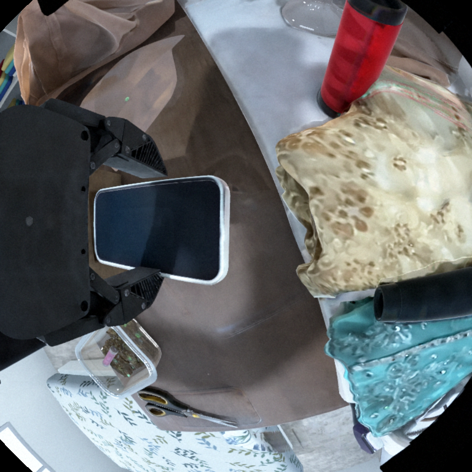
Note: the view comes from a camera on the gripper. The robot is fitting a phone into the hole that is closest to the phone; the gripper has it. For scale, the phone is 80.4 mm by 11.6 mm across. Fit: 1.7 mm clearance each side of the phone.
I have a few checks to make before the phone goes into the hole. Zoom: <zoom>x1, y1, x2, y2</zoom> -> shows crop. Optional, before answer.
<zoom>60, 130, 290, 360</zoom>
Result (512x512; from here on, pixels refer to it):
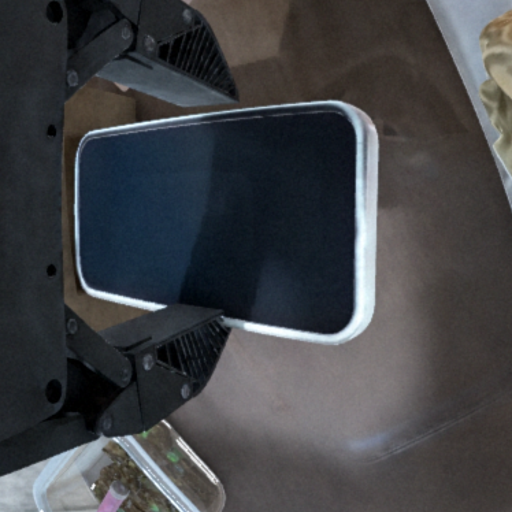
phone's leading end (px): (82, 213)
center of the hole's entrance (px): (77, 212)
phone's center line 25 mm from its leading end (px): (109, 214)
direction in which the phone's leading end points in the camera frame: [-0.94, -0.05, 0.34]
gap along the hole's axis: 4 mm
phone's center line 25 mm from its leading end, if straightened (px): (116, 208)
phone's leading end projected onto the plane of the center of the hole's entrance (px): (77, 214)
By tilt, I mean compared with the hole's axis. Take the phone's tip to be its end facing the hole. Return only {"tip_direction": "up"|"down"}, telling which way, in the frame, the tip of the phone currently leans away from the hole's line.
{"tip_direction": "up"}
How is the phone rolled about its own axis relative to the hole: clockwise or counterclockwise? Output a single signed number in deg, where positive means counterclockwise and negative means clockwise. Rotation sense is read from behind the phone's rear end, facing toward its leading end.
-1
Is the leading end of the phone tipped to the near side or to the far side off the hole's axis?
far side
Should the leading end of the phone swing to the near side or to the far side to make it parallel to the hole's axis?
near side
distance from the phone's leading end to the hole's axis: 1 mm
